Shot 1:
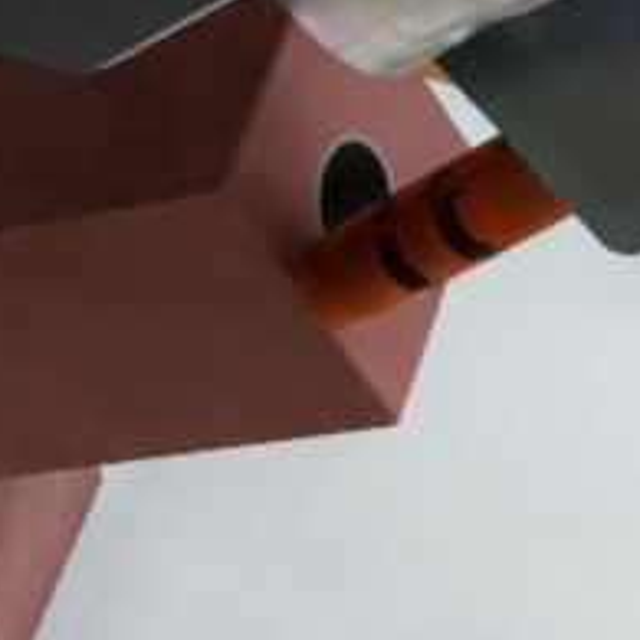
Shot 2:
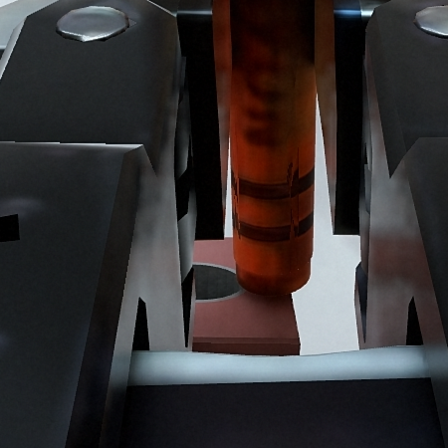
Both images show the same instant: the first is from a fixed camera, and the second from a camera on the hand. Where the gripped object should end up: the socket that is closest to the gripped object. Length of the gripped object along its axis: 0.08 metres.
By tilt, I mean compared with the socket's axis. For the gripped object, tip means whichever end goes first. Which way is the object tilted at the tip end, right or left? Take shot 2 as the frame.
Right
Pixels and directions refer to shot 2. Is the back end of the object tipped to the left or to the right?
left
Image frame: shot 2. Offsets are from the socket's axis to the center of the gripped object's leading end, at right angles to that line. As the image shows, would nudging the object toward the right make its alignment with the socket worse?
Yes
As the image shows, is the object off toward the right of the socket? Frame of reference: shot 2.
Yes
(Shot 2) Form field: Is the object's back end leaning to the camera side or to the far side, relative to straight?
The back end leans 17° to the camera side.
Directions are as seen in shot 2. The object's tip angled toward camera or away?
away
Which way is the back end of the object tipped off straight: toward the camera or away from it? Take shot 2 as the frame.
The back end is tipped toward the camera.
